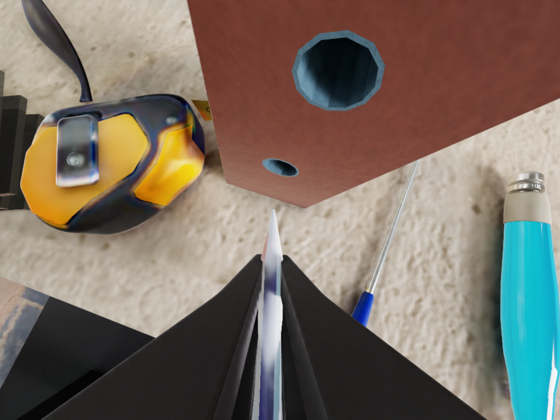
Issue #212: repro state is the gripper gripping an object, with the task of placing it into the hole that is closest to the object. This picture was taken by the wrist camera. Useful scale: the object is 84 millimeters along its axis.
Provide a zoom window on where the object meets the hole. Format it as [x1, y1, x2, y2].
[180, 110, 390, 320]
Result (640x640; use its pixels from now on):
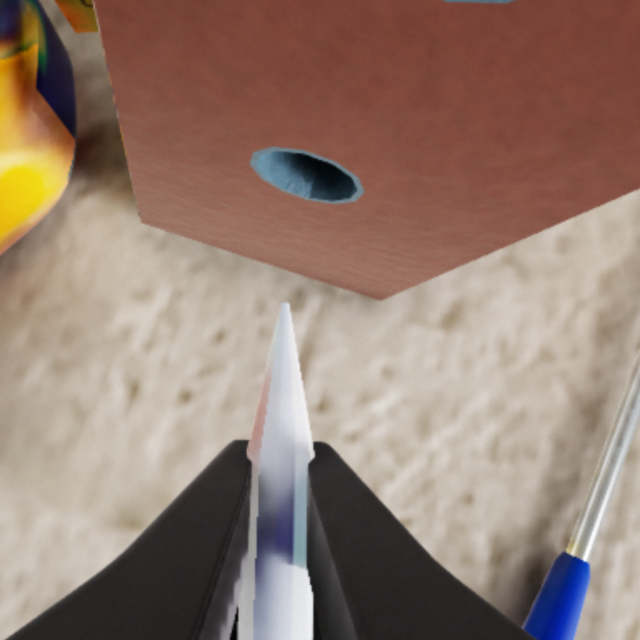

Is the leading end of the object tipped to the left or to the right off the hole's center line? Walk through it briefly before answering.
Leading end at (284, 303)
30 mm back along its center line: (276, 577)
If it were straight, that would be at (209, 561)
The difference has a component of 66.3 px to the right
At about 9.33 px/mm, that's 66.3 / 9.33 = 7.1 mm
Its tail end leans asin(7.1 / 30) = 14° that way, so its leading end points to the left
=> left

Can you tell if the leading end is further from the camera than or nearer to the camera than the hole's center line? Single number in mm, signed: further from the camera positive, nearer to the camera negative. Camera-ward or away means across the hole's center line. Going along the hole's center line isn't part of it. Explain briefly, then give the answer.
Leading end at (284, 303), hole at (306, 177)
Gap along the axis ≈ 15.4 mm
Pushed straight in, it lands at (318, 186)
Its miss has a component of 4.7 px further from the camera
Scale that way ≈ 3.13 px/mm
Offset = 4.7 / 3.13 = 1.5 mm
=> 1.5

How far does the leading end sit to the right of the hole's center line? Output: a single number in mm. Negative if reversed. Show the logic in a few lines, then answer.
Leading end at (284, 303), hole at (306, 177)
Gap along the axis ≈ 15.4 mm
Pushed straight in, it lands at (318, 186)
Its miss has a component of 14.4 px to the right
Scale that way ≈ 8.14 px/mm
Offset = 14.4 / 8.14 = 1.8 mm
=> 1.8

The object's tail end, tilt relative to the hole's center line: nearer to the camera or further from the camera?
nearer

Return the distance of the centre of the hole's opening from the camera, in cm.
7.5 cm
